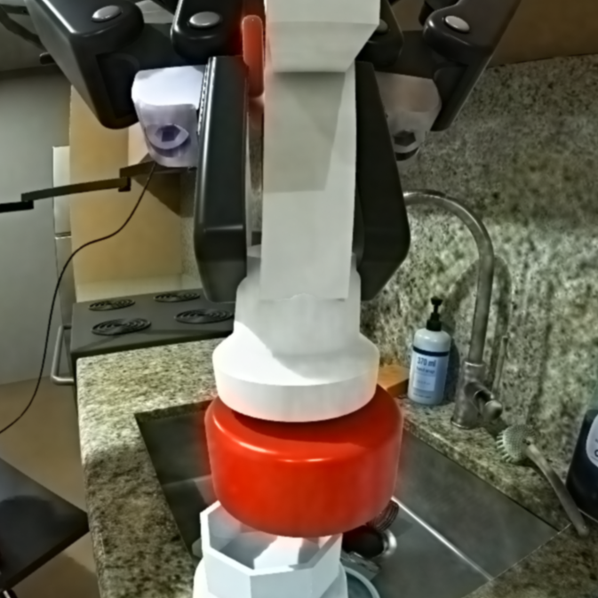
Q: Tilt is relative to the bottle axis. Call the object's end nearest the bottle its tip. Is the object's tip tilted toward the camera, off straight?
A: No.
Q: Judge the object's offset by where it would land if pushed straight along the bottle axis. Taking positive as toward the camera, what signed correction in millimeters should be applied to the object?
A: +3 mm
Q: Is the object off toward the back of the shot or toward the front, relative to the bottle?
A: Toward the back
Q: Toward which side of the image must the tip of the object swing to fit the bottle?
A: Left
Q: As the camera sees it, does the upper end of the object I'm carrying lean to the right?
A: No
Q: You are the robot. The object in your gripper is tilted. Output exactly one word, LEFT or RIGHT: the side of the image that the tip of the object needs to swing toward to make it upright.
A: LEFT
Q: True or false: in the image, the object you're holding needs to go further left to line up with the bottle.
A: True
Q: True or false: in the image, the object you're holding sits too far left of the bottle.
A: False
